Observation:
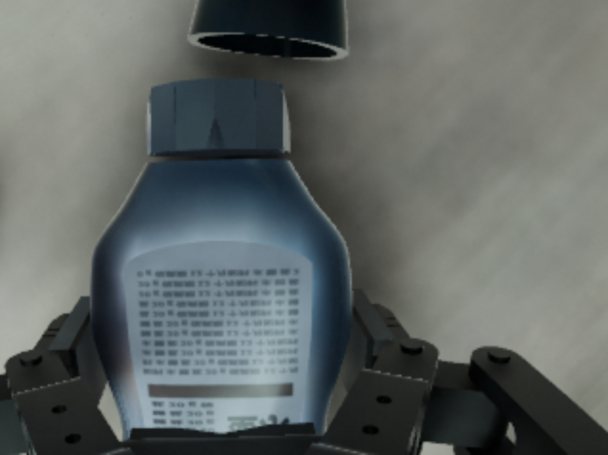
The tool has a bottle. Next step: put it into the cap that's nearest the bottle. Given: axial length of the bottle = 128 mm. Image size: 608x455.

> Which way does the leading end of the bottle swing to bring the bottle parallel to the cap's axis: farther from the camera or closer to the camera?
Closer

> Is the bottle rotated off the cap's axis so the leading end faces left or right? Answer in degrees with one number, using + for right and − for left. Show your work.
Leading end at x=216, y=89
50 mm back along its center line: x=220, y=288
If it were straight, that would be at x=201, y=282
The difference has a component of 20.5 px right
At about 3.86 px/mm, that's 20.5 / 3.86 = 5.3 mm
Its rear end leans asin(5.3 / 50) = 6° that way, so its leading end points left
Answer: -6
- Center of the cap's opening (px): x=267, y=46
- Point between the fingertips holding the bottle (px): x=221, y=324
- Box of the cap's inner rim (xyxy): [197, 34, 336, 57]
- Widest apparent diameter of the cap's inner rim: 140 px
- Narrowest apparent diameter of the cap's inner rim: 19 px
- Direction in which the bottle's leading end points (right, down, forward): [-0.02, -0.97, -0.23]
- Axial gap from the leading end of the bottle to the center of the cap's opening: 12.2 mm
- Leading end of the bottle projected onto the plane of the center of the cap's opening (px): x=221, y=42
